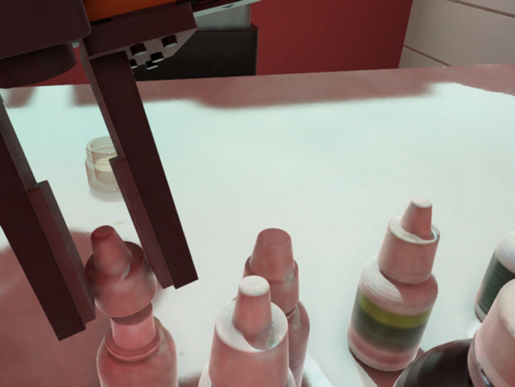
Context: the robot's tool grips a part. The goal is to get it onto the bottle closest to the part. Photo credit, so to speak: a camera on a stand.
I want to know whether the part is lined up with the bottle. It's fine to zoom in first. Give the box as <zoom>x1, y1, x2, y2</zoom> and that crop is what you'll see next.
<zoom>60, 190, 240, 370</zoom>
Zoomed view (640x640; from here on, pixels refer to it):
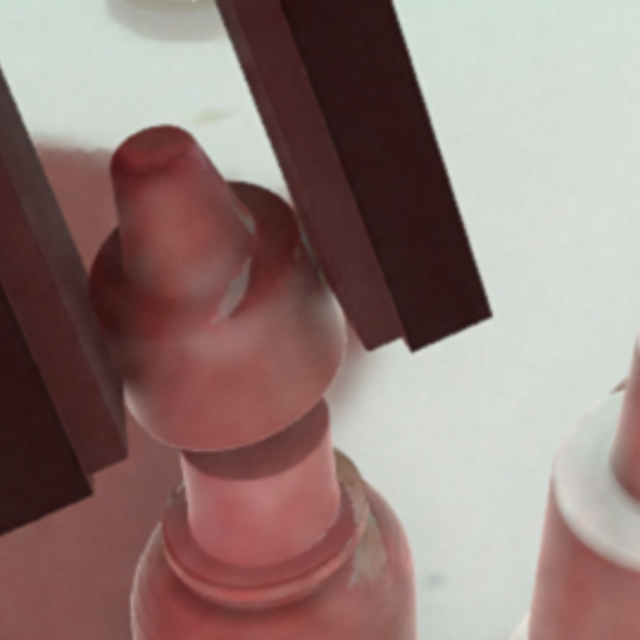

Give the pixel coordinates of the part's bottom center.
(239, 361)

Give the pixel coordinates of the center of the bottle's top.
(254, 424)

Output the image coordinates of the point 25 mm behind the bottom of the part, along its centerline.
(153, 156)

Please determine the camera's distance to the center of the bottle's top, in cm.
15.0 cm

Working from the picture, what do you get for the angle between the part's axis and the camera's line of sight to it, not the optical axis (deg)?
43°

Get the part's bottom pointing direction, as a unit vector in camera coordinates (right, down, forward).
[0.08, 0.77, 0.64]

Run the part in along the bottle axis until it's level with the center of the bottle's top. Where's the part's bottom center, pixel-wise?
(245, 408)

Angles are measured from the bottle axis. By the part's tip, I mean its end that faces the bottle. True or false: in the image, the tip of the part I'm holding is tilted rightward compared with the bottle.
True

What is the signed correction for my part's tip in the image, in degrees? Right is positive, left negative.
-10°

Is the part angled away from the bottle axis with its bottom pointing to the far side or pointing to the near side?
far side

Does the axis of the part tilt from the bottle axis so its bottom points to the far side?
yes

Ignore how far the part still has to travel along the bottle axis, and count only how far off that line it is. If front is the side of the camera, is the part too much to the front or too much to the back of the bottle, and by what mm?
Too much to the back, 2.2 mm.

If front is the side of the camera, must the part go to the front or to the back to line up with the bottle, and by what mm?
To the front, 2.2 mm.
